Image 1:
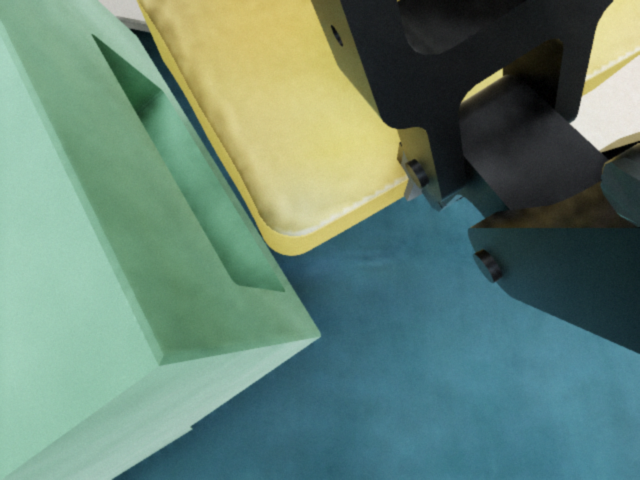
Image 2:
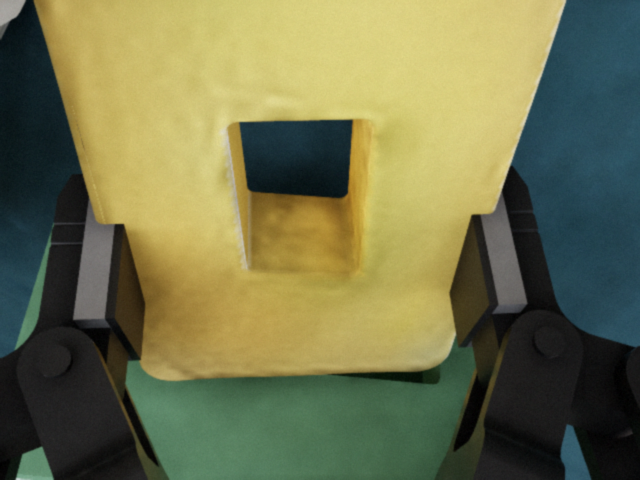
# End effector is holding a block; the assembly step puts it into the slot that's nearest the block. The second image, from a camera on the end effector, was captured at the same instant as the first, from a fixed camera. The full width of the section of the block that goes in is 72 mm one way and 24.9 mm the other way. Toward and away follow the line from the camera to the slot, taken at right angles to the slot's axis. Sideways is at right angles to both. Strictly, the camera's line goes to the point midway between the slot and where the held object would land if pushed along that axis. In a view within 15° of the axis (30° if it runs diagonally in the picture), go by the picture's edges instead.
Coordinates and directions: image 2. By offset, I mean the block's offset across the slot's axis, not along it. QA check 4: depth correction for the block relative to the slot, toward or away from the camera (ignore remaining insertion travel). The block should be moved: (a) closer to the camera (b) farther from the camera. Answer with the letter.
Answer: b

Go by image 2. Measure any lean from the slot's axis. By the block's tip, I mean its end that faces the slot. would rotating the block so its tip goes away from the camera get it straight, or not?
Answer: yes

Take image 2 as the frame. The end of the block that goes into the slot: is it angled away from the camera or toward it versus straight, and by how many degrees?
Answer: Toward the camera, 18°

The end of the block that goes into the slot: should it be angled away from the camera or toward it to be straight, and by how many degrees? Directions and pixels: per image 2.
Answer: Away from the camera, 18°

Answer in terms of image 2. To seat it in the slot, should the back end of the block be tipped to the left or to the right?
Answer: left

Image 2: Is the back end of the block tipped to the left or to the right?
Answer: right

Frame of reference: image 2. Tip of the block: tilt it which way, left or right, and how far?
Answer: 6° to the right

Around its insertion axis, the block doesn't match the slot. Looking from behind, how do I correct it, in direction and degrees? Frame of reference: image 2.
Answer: Clockwise by 10°

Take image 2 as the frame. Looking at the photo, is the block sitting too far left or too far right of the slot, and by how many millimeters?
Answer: Too far left, 1.3 mm

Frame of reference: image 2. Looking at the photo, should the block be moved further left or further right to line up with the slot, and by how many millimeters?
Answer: Further right, 1.3 mm

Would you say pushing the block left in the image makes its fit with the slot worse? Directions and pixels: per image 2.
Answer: Yes
